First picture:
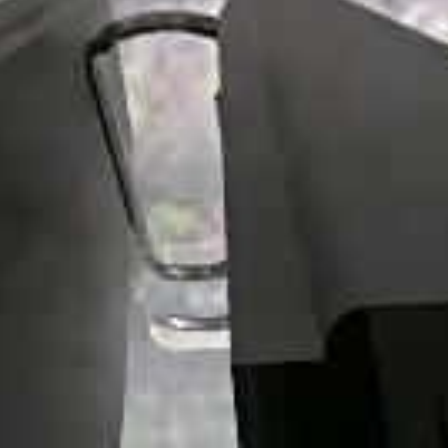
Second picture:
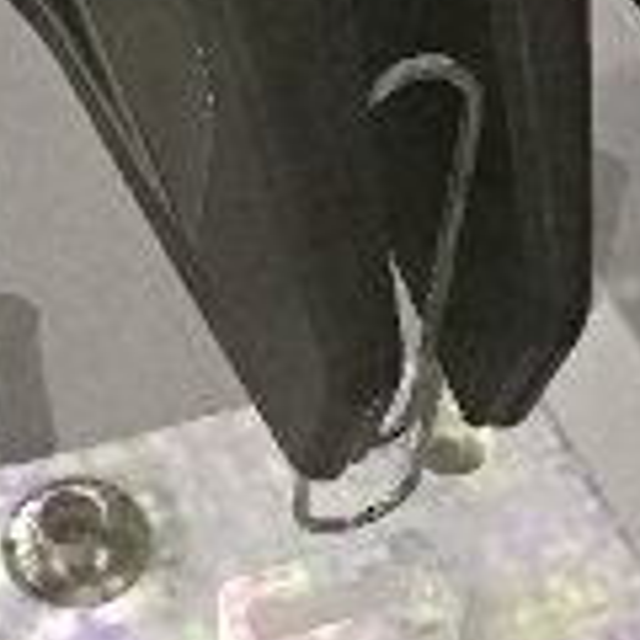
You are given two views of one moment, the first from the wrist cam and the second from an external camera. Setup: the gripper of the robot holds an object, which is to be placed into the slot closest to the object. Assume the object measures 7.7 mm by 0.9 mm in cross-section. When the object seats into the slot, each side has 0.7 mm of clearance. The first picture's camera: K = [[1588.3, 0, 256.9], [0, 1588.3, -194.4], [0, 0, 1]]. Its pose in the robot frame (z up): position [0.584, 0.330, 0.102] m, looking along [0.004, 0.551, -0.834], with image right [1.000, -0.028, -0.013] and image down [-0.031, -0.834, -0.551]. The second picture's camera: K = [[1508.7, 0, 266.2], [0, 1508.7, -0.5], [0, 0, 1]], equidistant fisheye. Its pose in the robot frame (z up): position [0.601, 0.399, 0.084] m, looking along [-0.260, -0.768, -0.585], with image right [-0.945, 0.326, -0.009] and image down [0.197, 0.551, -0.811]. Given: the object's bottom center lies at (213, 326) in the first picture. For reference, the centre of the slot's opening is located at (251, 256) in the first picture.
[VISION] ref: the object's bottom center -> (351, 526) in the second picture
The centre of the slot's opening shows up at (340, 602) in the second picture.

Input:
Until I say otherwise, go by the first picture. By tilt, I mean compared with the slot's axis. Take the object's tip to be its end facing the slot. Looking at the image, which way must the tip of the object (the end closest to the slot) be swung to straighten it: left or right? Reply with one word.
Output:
left

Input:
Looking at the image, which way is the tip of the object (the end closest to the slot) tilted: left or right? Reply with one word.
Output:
right

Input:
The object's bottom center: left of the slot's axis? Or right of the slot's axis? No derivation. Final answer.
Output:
left

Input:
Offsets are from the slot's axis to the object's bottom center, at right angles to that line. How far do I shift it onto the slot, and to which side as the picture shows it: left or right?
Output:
2.5 mm to the right

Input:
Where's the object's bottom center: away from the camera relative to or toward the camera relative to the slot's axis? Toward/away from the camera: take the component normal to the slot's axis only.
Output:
toward

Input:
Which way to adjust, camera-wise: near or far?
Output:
Far.

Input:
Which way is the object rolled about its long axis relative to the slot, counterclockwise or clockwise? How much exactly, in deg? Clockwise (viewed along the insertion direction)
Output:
1 degree counterclockwise

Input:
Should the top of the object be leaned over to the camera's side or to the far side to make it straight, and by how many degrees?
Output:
To the camera's side, 4 degrees.

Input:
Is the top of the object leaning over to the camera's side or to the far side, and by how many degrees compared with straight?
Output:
To the far side, 4 degrees.

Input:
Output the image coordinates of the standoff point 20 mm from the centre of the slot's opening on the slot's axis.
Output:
(244, 122)

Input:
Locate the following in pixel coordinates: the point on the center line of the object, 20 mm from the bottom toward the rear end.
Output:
(181, 177)

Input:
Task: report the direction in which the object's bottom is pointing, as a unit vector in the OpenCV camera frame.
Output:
[0.05, 0.60, 0.80]

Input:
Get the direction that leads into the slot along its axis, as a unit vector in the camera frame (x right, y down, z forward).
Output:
[0.01, 0.55, 0.83]

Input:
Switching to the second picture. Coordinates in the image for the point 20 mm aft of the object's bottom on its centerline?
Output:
(390, 300)

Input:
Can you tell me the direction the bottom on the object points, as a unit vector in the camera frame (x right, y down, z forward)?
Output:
[-0.05, 0.78, 0.62]

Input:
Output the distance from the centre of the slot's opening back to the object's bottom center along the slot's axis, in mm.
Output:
0.7

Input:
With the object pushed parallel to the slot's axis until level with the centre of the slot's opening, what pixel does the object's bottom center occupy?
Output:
(351, 533)

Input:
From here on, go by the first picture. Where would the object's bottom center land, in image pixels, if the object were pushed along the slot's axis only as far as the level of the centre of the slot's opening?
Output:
(213, 330)

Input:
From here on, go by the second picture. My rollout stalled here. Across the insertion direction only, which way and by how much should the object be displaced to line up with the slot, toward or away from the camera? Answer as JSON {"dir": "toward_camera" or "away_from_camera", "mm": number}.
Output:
{"dir": "toward_camera", "mm": 4.7}

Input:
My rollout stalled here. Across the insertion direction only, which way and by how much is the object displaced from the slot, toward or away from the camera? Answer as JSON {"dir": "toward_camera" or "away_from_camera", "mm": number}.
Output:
{"dir": "away_from_camera", "mm": 4.7}
